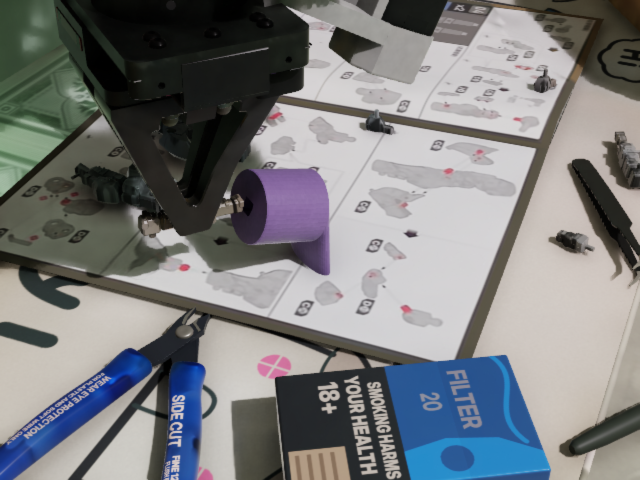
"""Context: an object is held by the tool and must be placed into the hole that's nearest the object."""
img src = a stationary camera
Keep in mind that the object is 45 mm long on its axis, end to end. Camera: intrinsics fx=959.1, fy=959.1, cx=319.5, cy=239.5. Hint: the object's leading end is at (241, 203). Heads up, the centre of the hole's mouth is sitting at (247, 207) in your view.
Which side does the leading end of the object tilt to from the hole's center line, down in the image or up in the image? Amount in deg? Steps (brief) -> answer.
Leading end at (241, 203)
30 mm back along its center line: (174, 218)
If it were straight, that would be at (177, 205)
The difference has a component of 12.3 px down in the image
At about 2.42 px/mm, that's 12.3 / 2.42 = 5.1 mm
Its back end leans asin(5.1 / 30) = 10° that way, so its leading end points up in the image
Answer: 10° up
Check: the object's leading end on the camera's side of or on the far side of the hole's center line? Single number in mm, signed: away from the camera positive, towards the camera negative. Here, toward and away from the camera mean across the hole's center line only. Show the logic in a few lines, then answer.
Leading end at (241, 203), hole at (247, 207)
Gap along the axis ≈ 2.1 mm
Pushed straight in, it lands at (245, 203)
Its miss has a component of 2.2 px away from the camera
Scale that way ≈ 1.16 px/mm
Offset = 2.2 / 1.16 = 1.9 mm
Answer: 1.9
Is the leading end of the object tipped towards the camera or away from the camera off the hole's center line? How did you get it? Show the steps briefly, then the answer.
If it were straight, the object would be seen about 60° from end-on
It's seen about 71° from end-on
Its back end leans 71 - 60 = 11° away from the camera, so its leading end points towards the camera
Answer: Towards
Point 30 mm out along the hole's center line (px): (184, 209)
